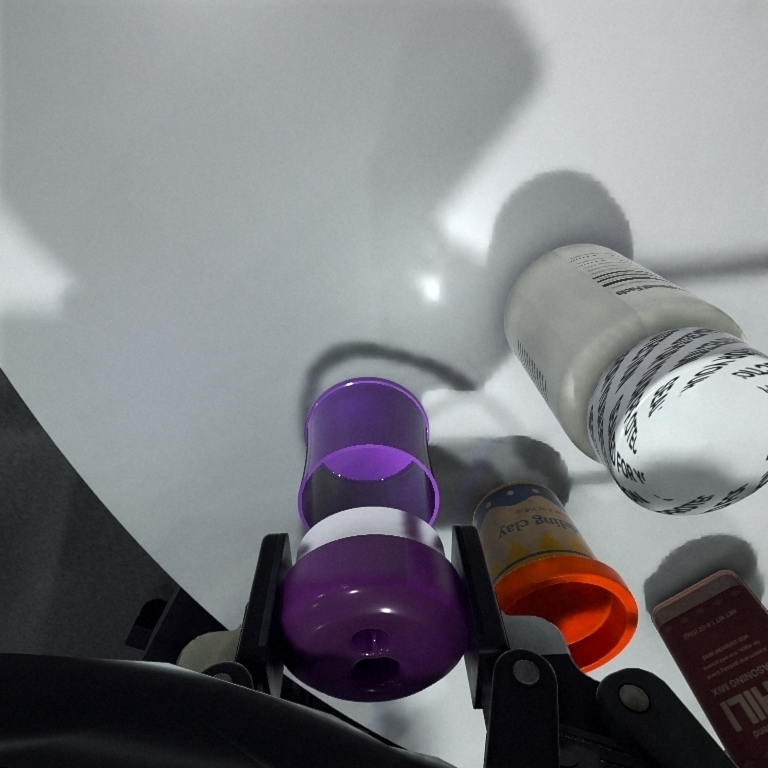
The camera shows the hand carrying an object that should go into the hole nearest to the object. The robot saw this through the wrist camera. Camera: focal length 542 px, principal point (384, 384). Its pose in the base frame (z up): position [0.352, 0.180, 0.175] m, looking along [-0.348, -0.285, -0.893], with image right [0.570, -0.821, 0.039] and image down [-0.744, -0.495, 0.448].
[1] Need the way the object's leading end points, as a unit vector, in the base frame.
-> [0.07, 0.05, -1.00]
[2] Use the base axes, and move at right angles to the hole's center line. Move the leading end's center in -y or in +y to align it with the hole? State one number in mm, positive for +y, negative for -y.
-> 0.5
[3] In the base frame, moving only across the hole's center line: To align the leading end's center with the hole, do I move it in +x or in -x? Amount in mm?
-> +x, 0.2 mm
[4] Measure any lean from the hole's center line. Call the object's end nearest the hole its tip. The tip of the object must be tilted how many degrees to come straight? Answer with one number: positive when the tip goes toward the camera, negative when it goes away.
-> -5°
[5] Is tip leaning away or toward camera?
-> toward
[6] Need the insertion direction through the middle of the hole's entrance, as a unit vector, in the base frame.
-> [0.00, 0.00, -1.00]
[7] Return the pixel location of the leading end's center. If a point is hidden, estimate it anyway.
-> (371, 560)
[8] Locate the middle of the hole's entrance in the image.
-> (368, 504)
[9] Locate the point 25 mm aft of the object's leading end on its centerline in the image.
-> (373, 647)
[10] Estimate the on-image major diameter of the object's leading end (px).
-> 148 px
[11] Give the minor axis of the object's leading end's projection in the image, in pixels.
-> 101 px
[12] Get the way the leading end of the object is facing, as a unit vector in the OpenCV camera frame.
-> [-0.04, -0.52, 0.85]
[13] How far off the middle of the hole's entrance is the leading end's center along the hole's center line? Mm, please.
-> 23.1 mm
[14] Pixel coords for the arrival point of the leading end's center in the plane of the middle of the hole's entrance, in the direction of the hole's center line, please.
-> (369, 505)
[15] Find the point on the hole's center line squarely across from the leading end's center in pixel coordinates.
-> (370, 559)
